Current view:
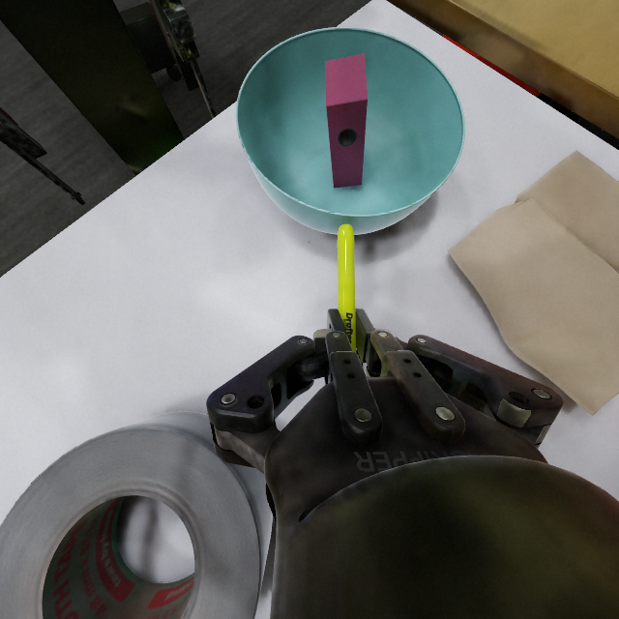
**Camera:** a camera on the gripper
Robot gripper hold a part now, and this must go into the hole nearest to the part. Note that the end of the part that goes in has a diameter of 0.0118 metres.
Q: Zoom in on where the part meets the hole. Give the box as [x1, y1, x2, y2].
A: [250, 60, 470, 280]
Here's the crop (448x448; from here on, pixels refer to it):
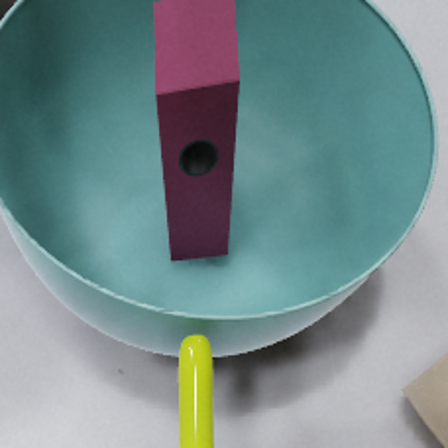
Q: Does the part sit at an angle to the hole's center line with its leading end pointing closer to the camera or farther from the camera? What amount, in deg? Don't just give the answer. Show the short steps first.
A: If it were straight, the part would be seen about 58° from end-on
It's seen about 68° from end-on
Its rear end leans 68 - 58 = 10° farther from the camera, so its leading end points closer to the camera
So: Closer, 10°
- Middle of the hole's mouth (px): (198, 158)
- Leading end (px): (195, 338)
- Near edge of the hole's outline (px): (198, 142)
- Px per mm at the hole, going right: 2.7
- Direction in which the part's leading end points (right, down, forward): [-0.01, -1.00, 0.05]
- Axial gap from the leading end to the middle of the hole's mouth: 75.8 mm
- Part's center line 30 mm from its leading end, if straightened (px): (198, 419)
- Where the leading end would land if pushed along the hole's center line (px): (188, 159)
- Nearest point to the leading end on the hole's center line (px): (206, 338)
